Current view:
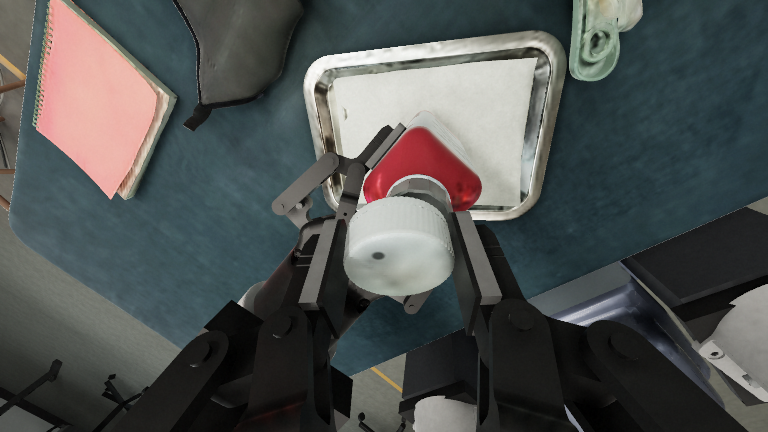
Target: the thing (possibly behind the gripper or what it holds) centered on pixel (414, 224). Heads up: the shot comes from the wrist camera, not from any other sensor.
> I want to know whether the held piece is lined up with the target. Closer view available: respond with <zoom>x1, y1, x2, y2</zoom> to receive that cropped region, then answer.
<zoom>320, 150, 510, 340</zoom>
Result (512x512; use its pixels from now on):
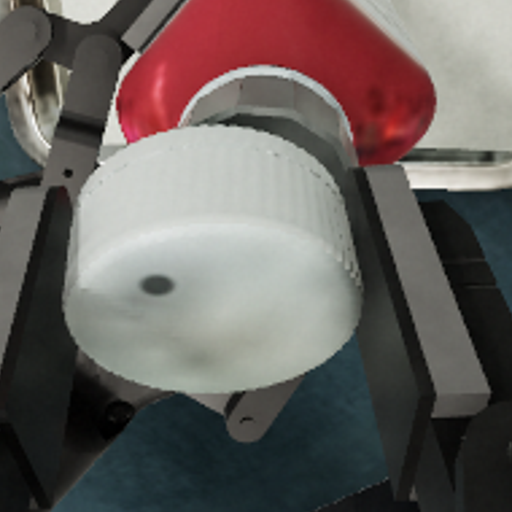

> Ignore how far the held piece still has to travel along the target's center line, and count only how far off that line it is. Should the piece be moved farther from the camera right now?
Yes

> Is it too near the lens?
Yes

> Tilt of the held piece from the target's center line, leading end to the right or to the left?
left

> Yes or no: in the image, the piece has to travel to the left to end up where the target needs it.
No

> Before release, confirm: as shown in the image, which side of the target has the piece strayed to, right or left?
Left

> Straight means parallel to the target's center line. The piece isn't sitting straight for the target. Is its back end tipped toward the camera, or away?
Away

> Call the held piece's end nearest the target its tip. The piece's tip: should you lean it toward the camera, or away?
away

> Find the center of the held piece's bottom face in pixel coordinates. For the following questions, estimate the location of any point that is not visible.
(207, 225)

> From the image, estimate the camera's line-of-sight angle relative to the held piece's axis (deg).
48

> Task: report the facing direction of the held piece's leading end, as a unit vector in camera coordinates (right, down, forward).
[0.00, -0.70, 0.72]

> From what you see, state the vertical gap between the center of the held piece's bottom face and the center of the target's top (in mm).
13.8

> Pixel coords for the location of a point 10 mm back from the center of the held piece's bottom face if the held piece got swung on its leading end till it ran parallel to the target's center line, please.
(198, 262)

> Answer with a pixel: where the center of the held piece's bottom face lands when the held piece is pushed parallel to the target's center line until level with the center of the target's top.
(218, 184)

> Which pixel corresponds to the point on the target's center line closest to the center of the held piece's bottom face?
(249, 244)
